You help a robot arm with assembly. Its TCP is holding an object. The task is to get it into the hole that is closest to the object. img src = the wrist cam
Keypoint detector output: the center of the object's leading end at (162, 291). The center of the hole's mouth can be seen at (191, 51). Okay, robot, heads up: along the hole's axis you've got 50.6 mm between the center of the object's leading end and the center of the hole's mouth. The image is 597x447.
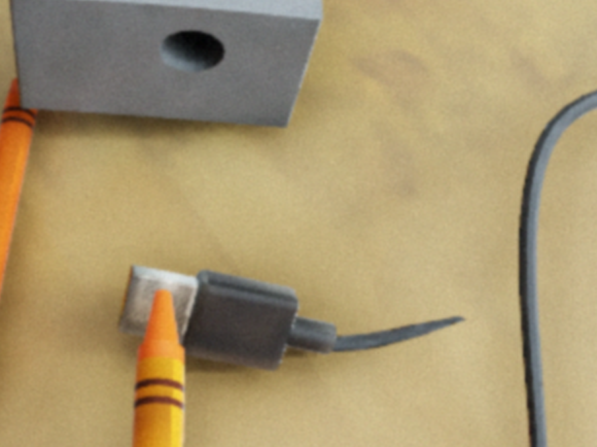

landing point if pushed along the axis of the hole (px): (174, 56)

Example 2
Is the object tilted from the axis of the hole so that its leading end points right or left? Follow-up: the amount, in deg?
left, 1 degree
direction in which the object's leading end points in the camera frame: [0.04, -0.88, 0.48]

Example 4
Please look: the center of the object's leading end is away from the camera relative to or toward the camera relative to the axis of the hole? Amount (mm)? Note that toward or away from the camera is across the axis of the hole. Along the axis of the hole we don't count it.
away, 1.8 mm

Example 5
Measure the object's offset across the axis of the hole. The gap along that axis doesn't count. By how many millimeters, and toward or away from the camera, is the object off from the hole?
1.8 mm away from the camera.
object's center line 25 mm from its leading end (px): (157, 430)
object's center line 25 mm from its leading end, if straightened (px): (155, 434)

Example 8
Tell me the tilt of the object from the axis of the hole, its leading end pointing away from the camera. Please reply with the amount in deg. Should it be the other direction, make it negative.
5

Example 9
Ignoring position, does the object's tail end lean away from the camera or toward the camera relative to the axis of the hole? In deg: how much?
toward, 5 degrees
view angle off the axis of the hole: 51 degrees
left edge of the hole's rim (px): (158, 50)
